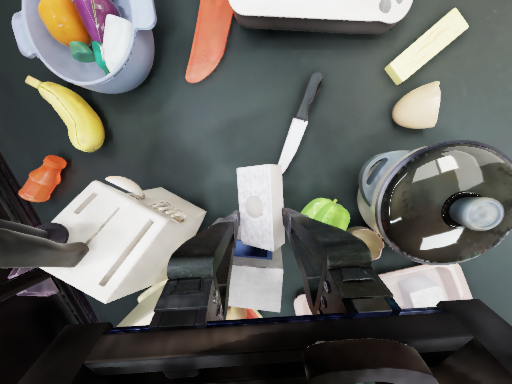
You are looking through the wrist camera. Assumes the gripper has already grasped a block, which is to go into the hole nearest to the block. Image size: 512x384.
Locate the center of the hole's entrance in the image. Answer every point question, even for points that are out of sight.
(245, 247)
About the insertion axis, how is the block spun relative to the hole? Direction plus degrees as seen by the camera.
CW 31°
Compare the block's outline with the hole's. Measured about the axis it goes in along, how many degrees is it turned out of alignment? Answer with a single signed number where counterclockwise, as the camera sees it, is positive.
-31 degrees
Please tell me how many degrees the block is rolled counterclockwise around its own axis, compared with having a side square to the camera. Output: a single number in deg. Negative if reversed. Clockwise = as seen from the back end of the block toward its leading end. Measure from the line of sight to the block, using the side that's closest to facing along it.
-36
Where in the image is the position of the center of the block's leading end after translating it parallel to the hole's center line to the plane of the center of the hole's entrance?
(262, 249)
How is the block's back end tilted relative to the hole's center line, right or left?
left
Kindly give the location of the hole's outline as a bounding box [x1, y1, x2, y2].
[219, 239, 267, 257]
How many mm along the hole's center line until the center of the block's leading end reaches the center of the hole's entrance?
6 mm
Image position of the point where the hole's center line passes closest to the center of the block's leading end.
(245, 241)
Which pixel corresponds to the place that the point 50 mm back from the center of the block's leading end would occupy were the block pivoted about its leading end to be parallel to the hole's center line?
(265, 190)
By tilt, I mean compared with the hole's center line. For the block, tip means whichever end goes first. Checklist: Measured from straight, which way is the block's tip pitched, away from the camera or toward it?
The tip is pitched 5° toward the camera.
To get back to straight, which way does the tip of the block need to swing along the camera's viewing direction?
Away from the camera
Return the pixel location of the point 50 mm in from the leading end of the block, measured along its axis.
(259, 190)
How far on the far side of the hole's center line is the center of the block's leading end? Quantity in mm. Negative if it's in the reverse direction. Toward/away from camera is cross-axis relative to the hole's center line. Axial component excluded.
-2
